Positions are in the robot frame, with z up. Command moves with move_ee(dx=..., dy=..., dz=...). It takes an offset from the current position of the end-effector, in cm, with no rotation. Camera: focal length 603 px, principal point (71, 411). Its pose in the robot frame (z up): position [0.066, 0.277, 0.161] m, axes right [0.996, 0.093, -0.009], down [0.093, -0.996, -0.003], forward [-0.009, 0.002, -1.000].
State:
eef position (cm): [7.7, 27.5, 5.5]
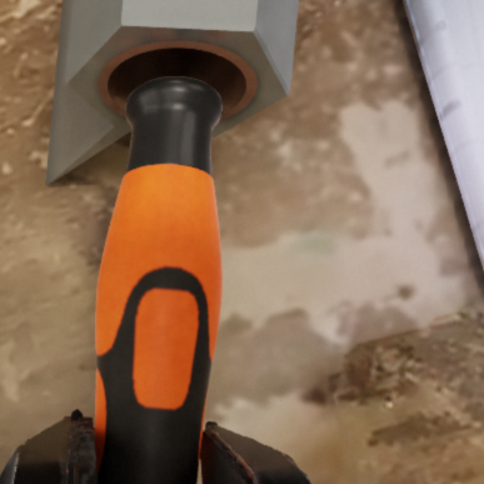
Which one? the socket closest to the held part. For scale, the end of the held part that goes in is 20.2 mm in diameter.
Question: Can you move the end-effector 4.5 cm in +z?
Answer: move_ee(dx=0.0, dy=0.0, dz=4.5)
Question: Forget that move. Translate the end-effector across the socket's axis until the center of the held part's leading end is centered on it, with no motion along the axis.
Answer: move_ee(dx=0.0, dy=0.0, dz=-0.1)
